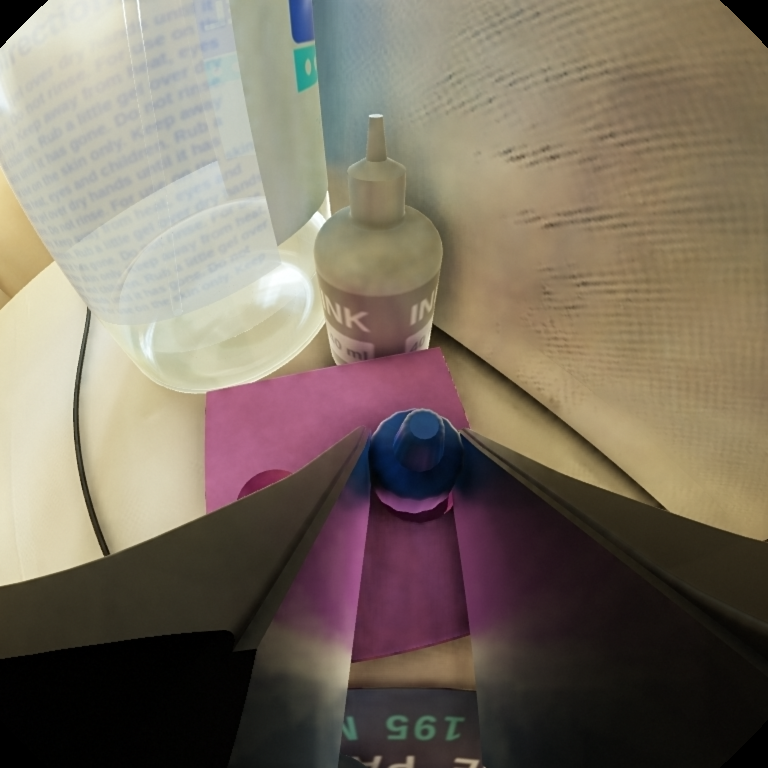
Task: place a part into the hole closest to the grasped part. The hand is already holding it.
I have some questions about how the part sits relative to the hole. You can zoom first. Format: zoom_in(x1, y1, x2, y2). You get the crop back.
zoom_in(350, 400, 530, 580)
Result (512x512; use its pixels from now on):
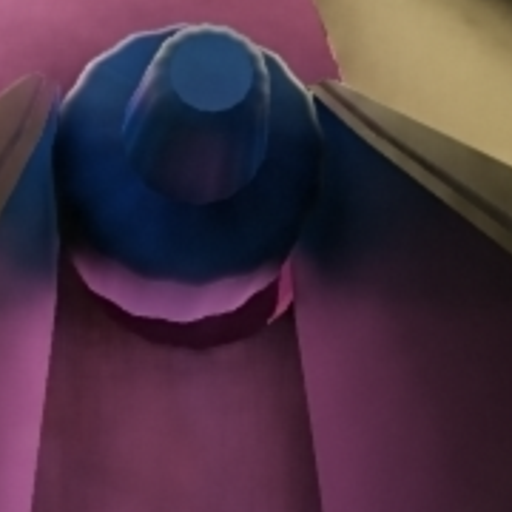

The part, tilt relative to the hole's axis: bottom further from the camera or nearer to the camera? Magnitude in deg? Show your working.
If it were straight, the part would be seen about 18° from end-on
It's seen about 14° from end-on
Its rear end leans 18 - 14 = 4° nearer to the camera, so its bottom points further from the camera
Answer: Further, 4°

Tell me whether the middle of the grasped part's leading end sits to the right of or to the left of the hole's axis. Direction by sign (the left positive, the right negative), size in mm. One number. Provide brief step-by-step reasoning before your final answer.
Bottom at [178, 196], hole at [193, 230]
Gap along the axis ≈ 8.8 mm
Pushed straight in, it lands at [170, 227]
Its miss has a component of 22.5 px to the left
Scale that way ≈ 11.44 px/mm
Offset = 22.5 / 11.44 = 2.0 mm
Answer: 2.0
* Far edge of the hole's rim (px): [222, 121]
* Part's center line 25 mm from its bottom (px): [206, 90]
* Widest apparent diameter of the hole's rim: 244 px
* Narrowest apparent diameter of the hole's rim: 227 px
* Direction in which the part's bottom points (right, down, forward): [0.01, 0.46, 0.89]
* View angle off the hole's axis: 17°
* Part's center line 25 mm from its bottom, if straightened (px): [210, 60]
